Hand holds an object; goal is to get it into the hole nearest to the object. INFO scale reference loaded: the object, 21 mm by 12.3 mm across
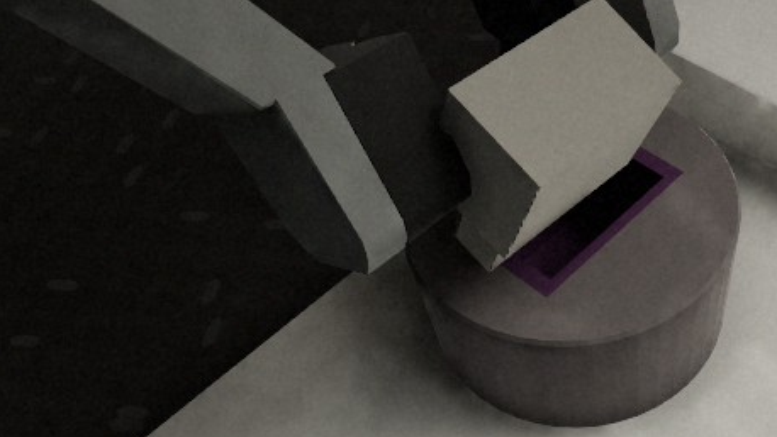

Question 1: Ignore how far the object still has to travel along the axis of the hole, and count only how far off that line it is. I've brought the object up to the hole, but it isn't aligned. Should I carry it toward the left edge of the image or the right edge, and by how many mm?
The right edge, 7.5 mm
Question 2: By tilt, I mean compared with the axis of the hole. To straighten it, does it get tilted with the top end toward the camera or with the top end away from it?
Top away
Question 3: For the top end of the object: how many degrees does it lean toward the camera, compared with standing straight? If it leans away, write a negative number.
+15°
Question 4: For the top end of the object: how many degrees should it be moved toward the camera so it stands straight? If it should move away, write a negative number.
-15°
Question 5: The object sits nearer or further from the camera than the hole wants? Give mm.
Nearer, 7.4 mm.
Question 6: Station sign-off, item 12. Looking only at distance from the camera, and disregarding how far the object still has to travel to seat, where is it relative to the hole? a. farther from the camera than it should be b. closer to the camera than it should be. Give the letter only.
b
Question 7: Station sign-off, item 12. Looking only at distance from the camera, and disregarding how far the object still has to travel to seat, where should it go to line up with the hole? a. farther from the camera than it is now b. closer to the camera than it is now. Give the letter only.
a
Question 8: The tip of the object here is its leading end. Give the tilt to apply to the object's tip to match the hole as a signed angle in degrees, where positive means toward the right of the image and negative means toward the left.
+18°
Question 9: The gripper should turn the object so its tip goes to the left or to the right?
So the tip goes to the right.
